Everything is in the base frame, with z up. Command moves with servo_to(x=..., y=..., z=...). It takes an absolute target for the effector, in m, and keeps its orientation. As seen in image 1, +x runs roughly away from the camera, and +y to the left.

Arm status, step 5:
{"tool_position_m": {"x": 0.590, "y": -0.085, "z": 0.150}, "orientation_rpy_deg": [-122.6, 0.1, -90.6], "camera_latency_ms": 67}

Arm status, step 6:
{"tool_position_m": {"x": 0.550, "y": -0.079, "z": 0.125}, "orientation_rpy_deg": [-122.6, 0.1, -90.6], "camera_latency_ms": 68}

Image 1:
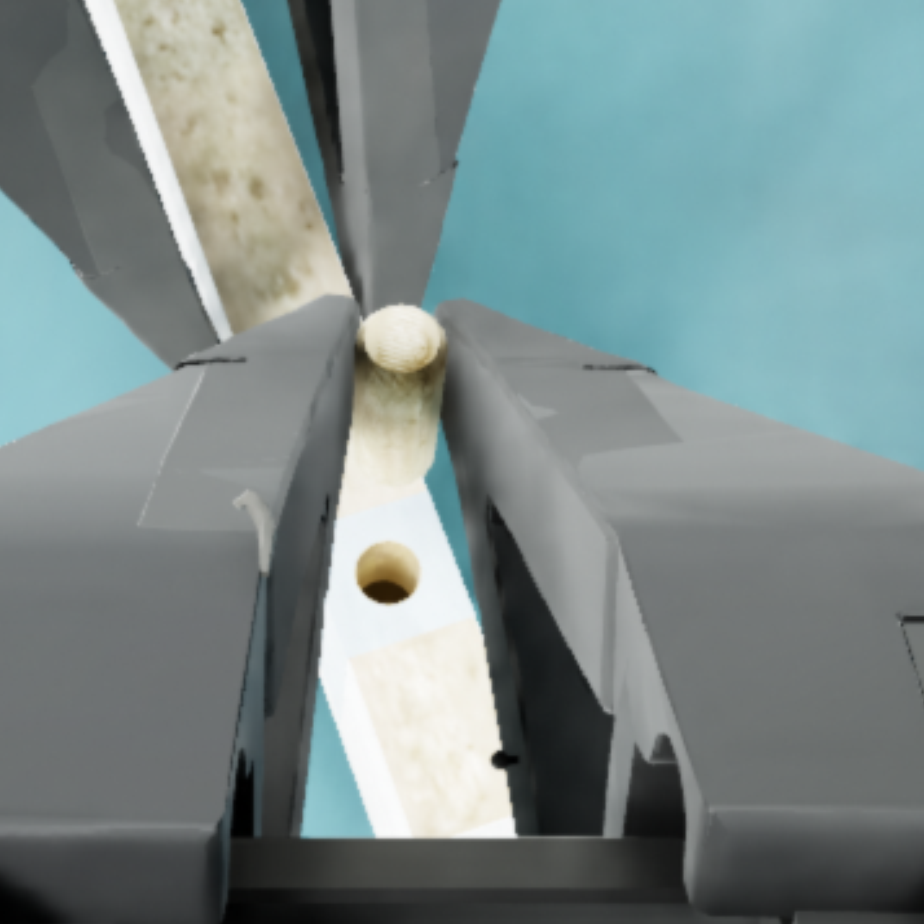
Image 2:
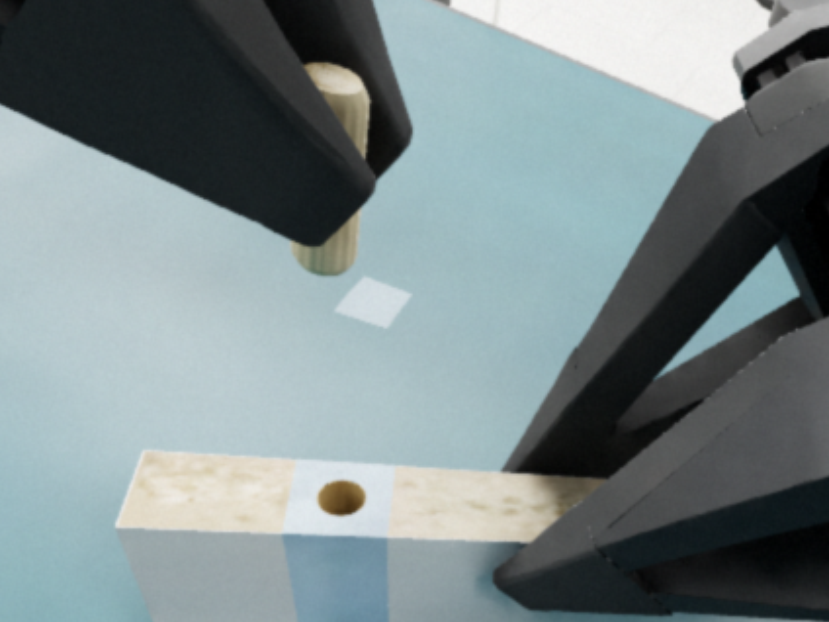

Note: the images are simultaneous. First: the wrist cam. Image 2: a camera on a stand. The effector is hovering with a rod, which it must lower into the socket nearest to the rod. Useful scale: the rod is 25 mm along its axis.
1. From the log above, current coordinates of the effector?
{"x": 0.550, "y": -0.079, "z": 0.125}
